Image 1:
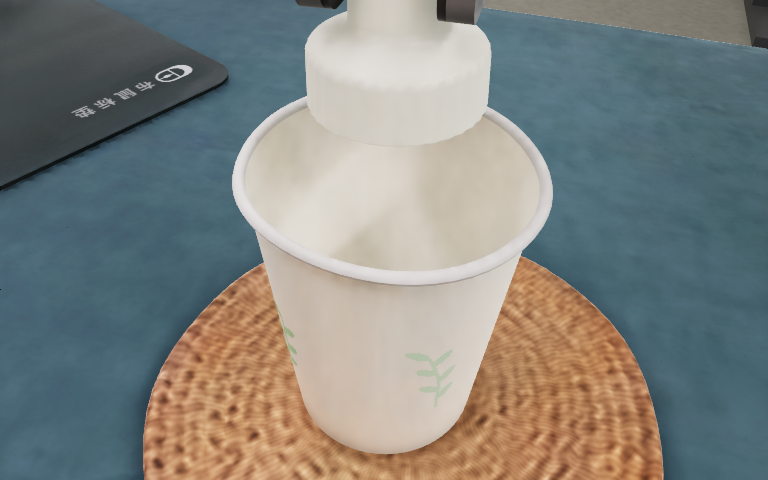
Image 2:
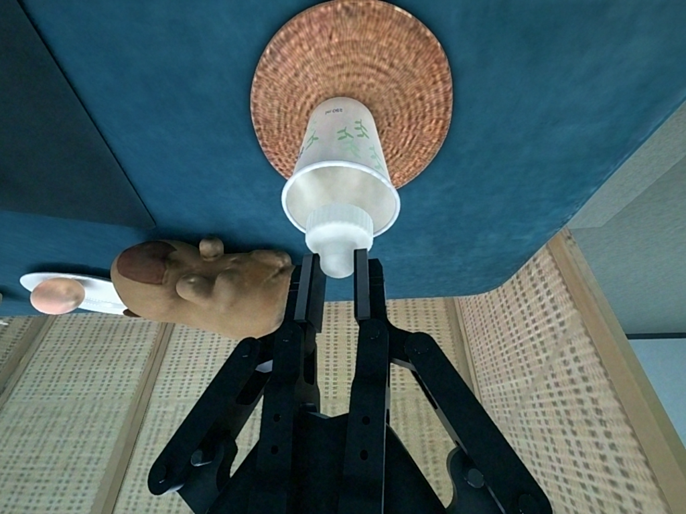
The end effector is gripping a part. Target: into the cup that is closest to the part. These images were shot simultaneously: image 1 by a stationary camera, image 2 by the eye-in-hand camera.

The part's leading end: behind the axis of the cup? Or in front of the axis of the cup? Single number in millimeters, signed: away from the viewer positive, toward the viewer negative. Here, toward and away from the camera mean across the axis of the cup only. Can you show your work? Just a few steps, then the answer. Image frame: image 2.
Image 2: leading end at x=339, y=225, cup at x=342, y=210
Image 1: leading end at x=397, y=98, cup at x=395, y=161
Let g be the gap along the axis, d the offset away from image 2's camera, and s the offset to the right in image 2
s ≈ -1.3 mm
In image 2 it looks 8.9 mm out along the axis: 0.75 g + 0.66 d = 8.9
In image 1 it looks 13.6 mm out along the axis: 0.81 g - 0.52 d - 0.26 s = 13.6
Solving: g = 14.5 mm, d = -3.0 mm
Final answer: -3.0
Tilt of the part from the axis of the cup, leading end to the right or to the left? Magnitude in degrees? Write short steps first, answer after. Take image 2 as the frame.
Leading end at x=339, y=225
30 mm back along its center line: x=337, y=270
If it were straight, that would be at x=339, y=270
The difference has a component of 1.1 px to the left
At about 1.89 px/mm, that's 1.1 / 1.89 = 0.6 mm
Its tail end leans asin(0.6 / 30) = 1° that way, so its leading end points to the right
Final answer: right, 1 degree
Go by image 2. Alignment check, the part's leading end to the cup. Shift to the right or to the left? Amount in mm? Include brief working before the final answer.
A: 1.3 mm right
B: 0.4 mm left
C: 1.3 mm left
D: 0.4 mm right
Leading end at x=339, y=225, cup at x=342, y=210
Gap along the axis ≈ 14.4 mm
Pushed straight in, it lands at x=340, y=207
Its miss has a component of 2.1 px to the left
Scale that way ≈ 1.6 px/mm
Offset = 2.1 / 1.6 = 1.3 mm
Final answer: A
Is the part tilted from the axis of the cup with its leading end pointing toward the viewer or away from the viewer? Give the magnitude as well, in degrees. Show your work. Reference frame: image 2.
If it were straight, the part would be seen about 52° from end-on
It's seen about 51° from end-on
Its tail end leans 52 - 51 = 1° toward the viewer, so its leading end points away from the viewer
Final answer: away, 1 degree
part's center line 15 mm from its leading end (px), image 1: x=397, y=31
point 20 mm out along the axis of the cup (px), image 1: x=397, y=82
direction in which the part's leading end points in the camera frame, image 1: [0.00, 0.75, 0.66]
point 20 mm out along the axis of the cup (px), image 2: x=341, y=236
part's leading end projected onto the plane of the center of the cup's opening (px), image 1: x=395, y=153
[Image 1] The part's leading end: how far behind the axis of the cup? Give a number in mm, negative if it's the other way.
3.2
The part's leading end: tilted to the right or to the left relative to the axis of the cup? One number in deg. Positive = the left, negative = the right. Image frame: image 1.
-1
